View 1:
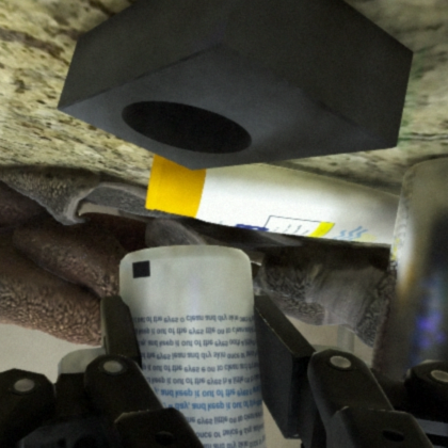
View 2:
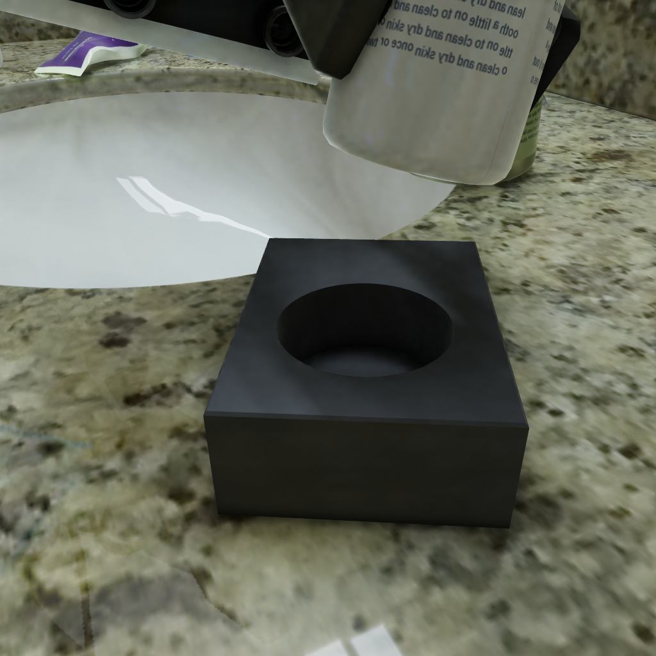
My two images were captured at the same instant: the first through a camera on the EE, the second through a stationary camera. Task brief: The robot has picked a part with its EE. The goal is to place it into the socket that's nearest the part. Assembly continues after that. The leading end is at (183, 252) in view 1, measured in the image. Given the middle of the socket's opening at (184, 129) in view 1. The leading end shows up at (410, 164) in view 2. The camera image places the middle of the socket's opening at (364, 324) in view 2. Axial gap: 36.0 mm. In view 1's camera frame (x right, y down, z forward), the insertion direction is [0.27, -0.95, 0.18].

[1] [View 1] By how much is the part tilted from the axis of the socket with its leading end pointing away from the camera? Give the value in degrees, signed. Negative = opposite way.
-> 1
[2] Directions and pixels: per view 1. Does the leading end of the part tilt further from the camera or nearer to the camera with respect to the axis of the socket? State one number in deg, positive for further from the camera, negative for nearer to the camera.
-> 1
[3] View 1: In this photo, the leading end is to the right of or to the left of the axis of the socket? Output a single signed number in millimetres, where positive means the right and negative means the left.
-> 8.3
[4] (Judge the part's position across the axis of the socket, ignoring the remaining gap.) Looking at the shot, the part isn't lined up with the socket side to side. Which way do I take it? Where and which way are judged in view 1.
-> Left
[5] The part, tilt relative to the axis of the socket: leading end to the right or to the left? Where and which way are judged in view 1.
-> Left
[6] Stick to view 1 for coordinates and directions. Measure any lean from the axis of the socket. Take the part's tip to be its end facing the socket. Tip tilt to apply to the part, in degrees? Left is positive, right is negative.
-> -17°
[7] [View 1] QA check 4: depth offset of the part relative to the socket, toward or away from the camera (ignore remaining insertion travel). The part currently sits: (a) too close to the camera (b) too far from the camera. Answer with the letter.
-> b
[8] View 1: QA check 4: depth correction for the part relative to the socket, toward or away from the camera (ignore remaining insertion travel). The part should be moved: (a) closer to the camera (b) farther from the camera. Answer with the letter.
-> a
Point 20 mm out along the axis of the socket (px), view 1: (168, 192)
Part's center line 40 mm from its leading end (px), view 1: (191, 397)
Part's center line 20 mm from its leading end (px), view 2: (439, 57)
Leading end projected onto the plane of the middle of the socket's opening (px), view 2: (402, 320)
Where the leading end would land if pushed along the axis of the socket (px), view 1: (211, 138)
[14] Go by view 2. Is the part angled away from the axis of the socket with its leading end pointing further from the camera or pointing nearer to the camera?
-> Nearer
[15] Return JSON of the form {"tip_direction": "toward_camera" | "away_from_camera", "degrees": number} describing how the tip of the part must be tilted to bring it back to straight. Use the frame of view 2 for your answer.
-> {"tip_direction": "away_from_camera", "degrees": 11}
